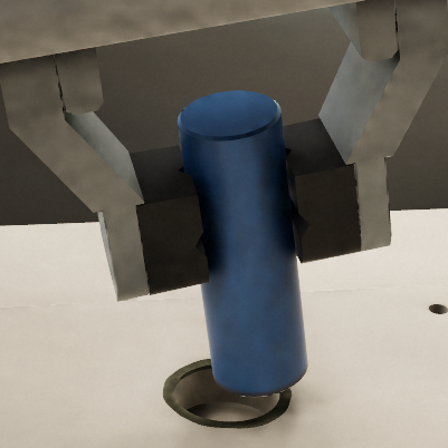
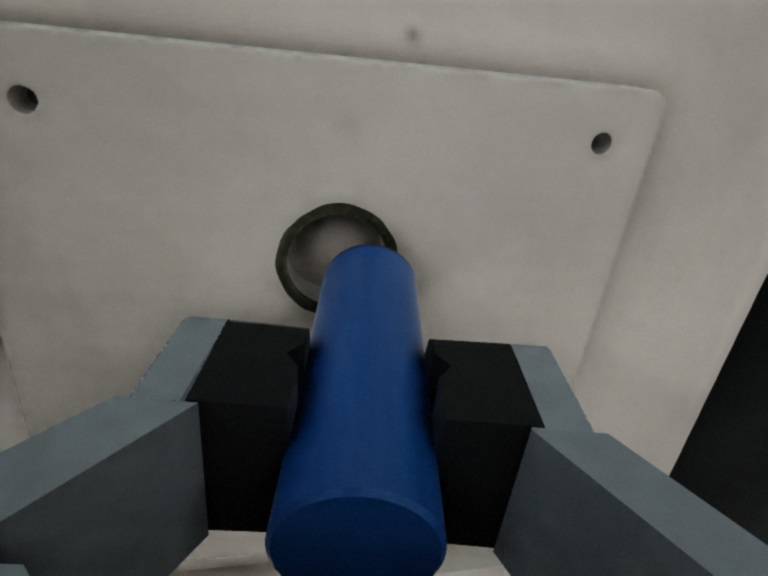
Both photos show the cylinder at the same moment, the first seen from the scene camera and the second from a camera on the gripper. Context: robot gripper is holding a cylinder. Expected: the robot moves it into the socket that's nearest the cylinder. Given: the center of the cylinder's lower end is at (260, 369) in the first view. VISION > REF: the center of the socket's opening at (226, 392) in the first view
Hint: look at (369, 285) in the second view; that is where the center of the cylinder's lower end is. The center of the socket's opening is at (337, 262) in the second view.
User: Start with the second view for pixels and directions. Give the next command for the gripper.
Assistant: Swing the cylinder's tail end 10° to the right, pivoting on its leading end. Shift the cylinder 4.3 mm to the left and 3.4 mm toward the viewer. Then slide it straight in.
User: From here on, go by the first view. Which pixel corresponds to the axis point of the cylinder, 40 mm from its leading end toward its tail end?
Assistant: (234, 163)
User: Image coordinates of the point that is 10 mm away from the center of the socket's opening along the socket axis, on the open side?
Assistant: (230, 341)
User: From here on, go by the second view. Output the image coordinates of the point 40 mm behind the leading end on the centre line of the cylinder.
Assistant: (359, 471)
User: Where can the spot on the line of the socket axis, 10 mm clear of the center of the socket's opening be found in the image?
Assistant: (343, 288)
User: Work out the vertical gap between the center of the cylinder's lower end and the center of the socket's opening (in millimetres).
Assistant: 5.2 mm
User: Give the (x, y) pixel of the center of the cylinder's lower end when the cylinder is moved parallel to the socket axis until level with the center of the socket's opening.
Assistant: (365, 272)
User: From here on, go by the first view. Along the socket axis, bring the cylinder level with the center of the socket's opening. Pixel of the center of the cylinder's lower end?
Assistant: (258, 395)
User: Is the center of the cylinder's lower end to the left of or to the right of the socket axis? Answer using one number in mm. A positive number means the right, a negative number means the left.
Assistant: 5.4
